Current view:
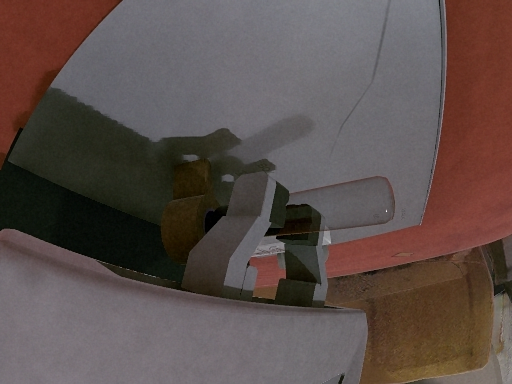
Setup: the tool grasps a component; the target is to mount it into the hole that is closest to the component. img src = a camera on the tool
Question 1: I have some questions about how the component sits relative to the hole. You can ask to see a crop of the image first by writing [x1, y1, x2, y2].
[160, 140, 330, 310]
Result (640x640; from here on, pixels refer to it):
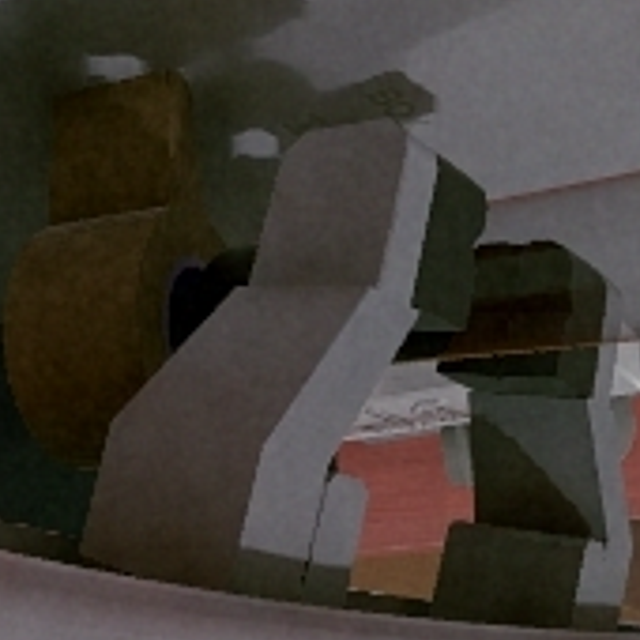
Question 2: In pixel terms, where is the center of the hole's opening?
[200, 333]
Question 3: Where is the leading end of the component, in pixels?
[245, 311]
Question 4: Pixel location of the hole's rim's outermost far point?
[227, 329]
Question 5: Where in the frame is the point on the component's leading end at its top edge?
[237, 245]
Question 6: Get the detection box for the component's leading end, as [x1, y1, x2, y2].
[195, 246, 291, 377]
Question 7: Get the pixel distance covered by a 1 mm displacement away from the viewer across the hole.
3.0
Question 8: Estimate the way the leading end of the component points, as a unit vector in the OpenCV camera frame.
[-0.77, 0.17, 0.62]
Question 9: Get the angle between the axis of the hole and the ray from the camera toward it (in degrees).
65 degrees
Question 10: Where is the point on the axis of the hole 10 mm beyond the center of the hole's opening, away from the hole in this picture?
[264, 325]
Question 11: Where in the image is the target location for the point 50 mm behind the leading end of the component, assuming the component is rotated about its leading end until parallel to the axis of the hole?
[607, 262]
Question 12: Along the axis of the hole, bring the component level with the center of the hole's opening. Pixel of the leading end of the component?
[197, 317]
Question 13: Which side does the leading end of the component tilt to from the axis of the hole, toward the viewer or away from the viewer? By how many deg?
away, 23 degrees
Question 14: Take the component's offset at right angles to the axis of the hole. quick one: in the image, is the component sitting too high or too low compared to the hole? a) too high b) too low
a
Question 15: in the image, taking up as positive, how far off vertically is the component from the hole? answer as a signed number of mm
+2 mm
